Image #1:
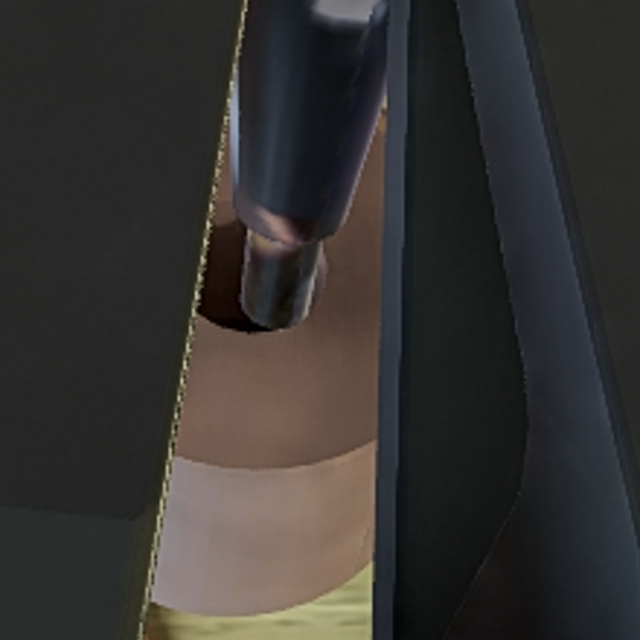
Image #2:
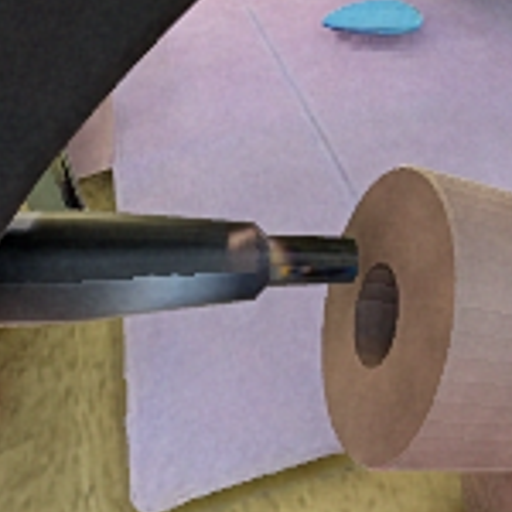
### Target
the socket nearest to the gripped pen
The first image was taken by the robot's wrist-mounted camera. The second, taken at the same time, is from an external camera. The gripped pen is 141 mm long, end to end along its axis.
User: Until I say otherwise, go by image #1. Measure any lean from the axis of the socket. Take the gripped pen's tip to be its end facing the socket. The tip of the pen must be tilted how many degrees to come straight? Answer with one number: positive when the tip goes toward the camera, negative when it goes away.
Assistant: -10°

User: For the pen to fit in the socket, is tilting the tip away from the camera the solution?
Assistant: Yes

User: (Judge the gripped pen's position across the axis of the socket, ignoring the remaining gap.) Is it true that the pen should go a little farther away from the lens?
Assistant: Yes

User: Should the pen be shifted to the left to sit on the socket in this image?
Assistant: Yes

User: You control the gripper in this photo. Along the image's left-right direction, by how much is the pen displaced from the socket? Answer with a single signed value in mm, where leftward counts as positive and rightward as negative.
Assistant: -3 mm
